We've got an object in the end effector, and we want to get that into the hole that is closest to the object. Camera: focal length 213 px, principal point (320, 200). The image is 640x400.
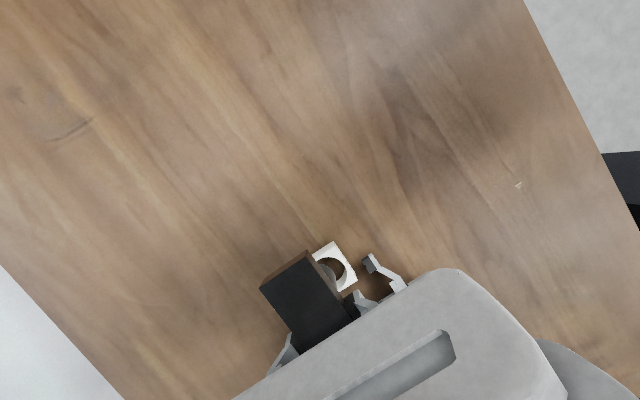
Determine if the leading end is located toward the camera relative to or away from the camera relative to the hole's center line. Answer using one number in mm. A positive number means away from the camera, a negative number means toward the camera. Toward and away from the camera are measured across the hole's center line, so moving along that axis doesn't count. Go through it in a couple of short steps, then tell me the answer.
Leading end at (319, 279), hole at (328, 274)
Gap along the axis ≈ 3.3 mm
Pushed straight in, it lands at (319, 278)
Its miss has a component of 2.7 px away from the camera
Scale that way ≈ 0.86 px/mm
Offset = 2.7 / 0.86 = 3.1 mm
So: 3.1

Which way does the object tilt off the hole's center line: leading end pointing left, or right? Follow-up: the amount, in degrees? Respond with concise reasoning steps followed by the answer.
Leading end at (319, 279)
50 mm back along its center line: (318, 307)
If it were straight, that would be at (319, 308)
The difference has a component of 0.8 px left
At about 1.17 px/mm, that's 0.8 / 1.17 = 0.7 mm
Its tail end leans asin(0.7 / 50) = 1° that way, so its leading end points right
So: Right, 1 deg

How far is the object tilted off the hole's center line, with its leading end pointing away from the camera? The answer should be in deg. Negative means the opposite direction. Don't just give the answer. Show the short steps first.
Leading end at (319, 279)
50 mm back along its center line: (318, 307)
If it were straight, that would be at (319, 308)
The difference has a component of 0.7 px toward the camera
At about 1.09 px/mm, that's 0.7 / 1.09 = 0.6 mm
Its tail end leans asin(0.6 / 50) = 1° that way, so its leading end points away from the camera
So: 1

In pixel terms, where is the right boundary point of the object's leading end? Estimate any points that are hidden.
(335, 278)

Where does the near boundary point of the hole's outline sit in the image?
(327, 257)

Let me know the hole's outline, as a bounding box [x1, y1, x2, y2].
[309, 257, 346, 292]

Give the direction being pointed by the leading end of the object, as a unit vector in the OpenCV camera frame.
[0.01, -0.11, 0.99]
